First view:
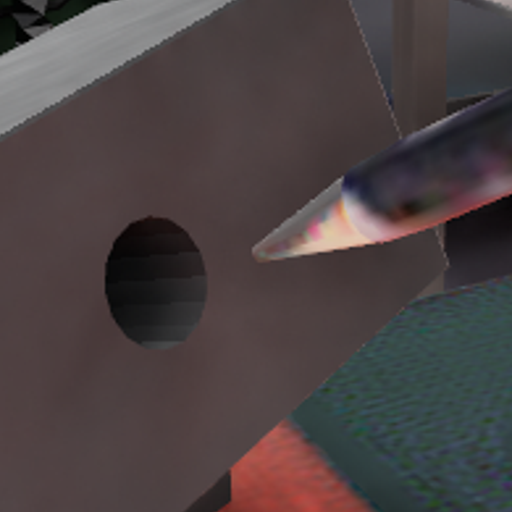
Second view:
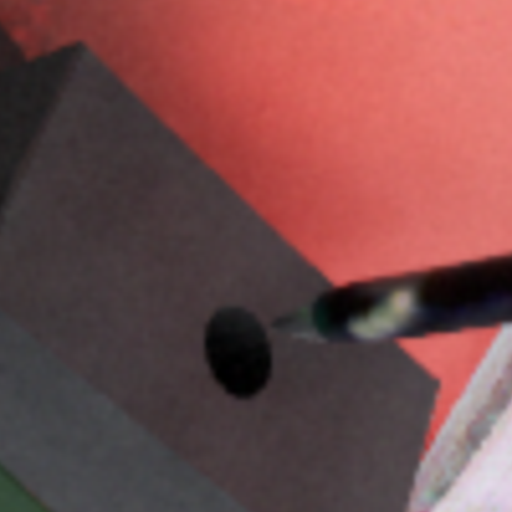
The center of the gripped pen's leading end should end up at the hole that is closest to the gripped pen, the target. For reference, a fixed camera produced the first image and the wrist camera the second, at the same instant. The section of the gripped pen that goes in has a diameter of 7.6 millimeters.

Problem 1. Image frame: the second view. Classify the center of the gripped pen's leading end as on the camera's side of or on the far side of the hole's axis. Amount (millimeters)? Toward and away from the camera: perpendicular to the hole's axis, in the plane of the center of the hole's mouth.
3.1 mm to the camera's side
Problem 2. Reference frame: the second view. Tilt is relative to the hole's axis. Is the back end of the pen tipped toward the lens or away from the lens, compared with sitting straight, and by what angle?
Toward the lens, 15°
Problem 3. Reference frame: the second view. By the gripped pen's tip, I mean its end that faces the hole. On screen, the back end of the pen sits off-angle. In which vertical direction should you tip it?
Up
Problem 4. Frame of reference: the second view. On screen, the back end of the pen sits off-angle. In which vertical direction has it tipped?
Down
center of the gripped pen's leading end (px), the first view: (258, 254)
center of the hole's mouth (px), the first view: (157, 283)
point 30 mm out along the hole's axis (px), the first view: (395, 266)
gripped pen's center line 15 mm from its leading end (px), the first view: (377, 200)
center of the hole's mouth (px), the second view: (238, 351)
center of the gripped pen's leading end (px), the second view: (276, 325)
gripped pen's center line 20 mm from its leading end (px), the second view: (363, 312)
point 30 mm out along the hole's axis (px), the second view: (405, 313)
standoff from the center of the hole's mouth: 10.8 mm
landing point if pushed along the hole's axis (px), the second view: (219, 338)
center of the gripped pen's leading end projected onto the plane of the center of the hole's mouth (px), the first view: (180, 260)
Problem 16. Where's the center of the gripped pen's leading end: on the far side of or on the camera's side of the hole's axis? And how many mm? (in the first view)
3.2 mm to the far side
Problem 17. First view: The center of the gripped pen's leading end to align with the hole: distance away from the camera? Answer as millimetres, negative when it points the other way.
-3.2
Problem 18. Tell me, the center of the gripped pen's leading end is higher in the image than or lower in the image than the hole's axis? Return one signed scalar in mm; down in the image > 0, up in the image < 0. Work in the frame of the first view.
-2.1
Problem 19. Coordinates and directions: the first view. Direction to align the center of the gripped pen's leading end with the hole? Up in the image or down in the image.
down
